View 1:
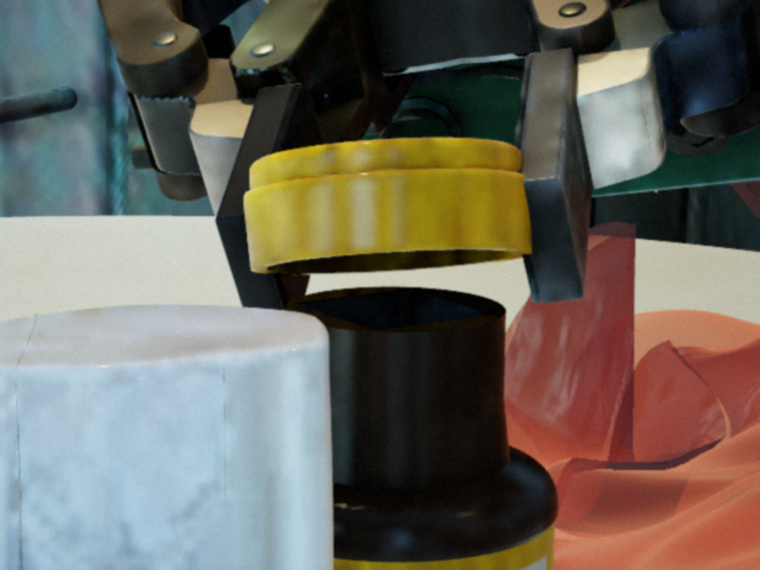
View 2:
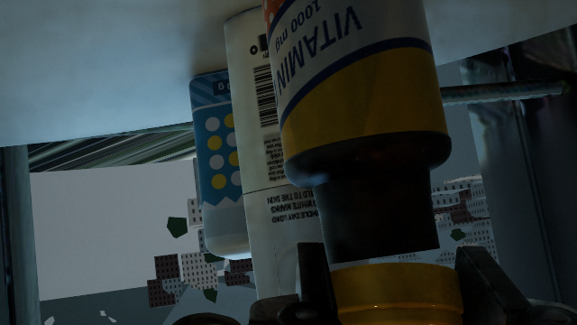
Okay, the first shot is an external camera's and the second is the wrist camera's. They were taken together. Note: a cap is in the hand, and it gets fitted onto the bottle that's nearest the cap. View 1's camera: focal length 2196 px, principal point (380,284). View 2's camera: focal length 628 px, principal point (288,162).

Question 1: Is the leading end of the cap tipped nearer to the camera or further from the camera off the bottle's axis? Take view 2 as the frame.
further

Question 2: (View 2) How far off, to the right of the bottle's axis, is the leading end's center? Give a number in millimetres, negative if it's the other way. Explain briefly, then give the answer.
Leading end at (384,281), bottle at (383,257)
Gap along the axis ≈ 6.5 mm
Pushed straight on, it lands at (380,257)
Its miss has a component of 2.0 px to the left
Scale that way ≈ 3.63 px/mm
Offset = 2.0 / 3.63 = 0.6 mm
=> -0.6

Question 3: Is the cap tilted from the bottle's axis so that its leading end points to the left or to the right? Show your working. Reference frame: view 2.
Leading end at (384,281)
10 mm back along its center line: (388,317)
If it were straight, that would be at (390,318)
The difference has a component of 2.5 px to the left
At about 3.71 px/mm, that's 2.5 / 3.71 = 0.7 mm
Its back end leans asin(0.7 / 10) = 4° that way, so its leading end points to the right
=> right
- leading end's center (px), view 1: (391,262)
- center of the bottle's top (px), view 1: (395,307)
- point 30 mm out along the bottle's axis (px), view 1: (396,97)
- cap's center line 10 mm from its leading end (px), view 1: (387,192)
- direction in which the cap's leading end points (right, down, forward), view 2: [-0.02, -0.91, 0.41]
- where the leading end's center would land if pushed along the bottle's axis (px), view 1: (391,307)

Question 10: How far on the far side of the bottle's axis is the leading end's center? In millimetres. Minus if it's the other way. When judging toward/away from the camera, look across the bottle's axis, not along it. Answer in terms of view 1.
0.2
